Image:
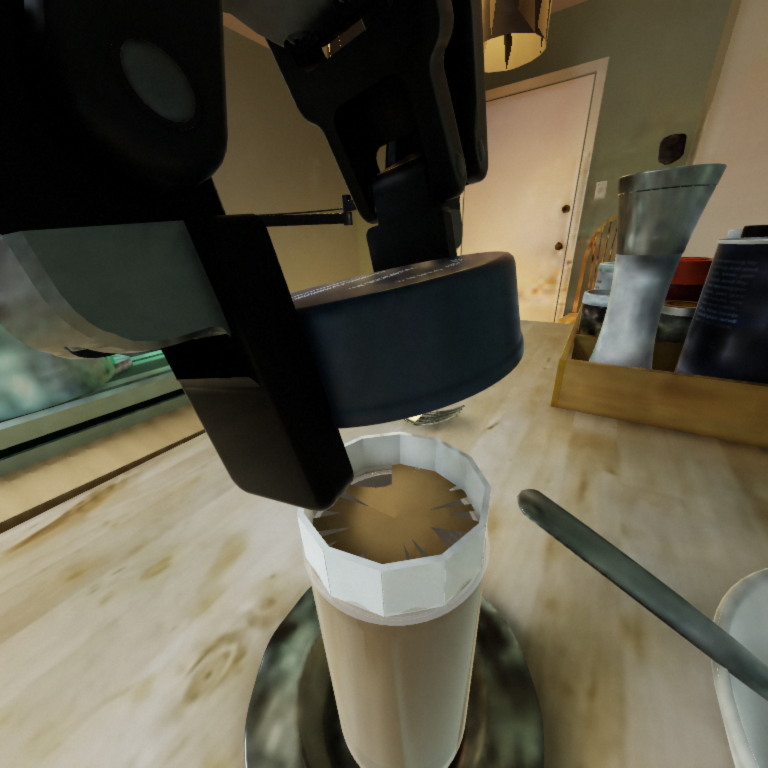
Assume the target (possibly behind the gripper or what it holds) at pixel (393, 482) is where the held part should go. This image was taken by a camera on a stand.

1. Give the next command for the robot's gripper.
Swing the held part's back end 9° to the right, pivoting on its bottom. Then push it straight on.
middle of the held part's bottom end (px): (385, 361)
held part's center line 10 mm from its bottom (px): (375, 313)
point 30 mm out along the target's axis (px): (387, 366)
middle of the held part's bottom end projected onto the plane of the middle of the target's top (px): (391, 482)
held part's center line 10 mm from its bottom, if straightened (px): (383, 312)
